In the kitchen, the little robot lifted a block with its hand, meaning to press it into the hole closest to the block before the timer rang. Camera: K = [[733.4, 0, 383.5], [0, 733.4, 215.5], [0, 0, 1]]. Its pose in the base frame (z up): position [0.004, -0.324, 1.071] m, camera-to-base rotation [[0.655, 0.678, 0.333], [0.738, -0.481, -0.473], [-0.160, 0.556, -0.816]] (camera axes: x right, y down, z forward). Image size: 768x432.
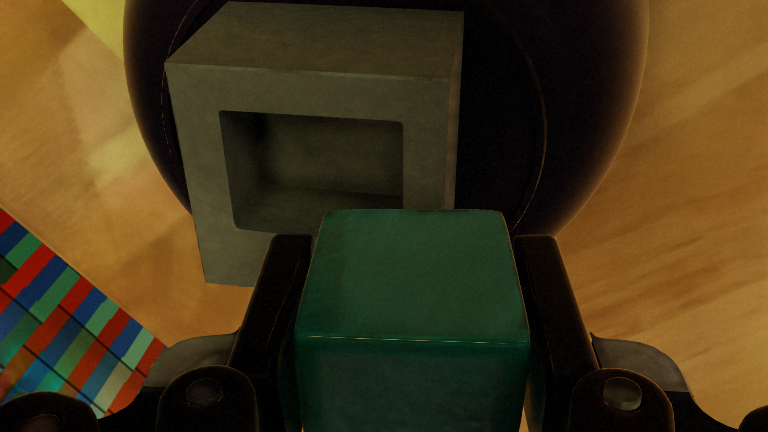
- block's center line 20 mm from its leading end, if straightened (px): [399, 336]
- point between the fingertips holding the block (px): [413, 274]

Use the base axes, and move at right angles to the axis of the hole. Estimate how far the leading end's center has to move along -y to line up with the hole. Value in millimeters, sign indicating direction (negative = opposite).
18
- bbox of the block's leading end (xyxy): [322, 204, 508, 314]

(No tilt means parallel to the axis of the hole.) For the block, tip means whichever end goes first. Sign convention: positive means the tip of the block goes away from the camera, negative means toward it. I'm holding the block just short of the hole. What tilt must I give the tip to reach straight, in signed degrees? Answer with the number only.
-2

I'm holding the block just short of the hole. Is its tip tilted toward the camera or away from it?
Away from the camera.

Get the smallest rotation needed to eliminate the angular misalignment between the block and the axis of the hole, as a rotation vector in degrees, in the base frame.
[5, -4, 0]

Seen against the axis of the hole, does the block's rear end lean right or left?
right

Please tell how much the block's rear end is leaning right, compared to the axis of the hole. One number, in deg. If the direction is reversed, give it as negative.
6

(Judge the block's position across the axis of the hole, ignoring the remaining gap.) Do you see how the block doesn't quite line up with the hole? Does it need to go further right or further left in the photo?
It needs to go further left.
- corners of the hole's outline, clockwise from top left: [217, 109], [403, 121], [403, 245], [235, 230]
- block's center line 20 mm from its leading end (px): [411, 336]
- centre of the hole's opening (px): [313, 179]
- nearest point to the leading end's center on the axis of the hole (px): [284, 242]
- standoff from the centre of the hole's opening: 23 mm
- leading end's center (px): [414, 262]
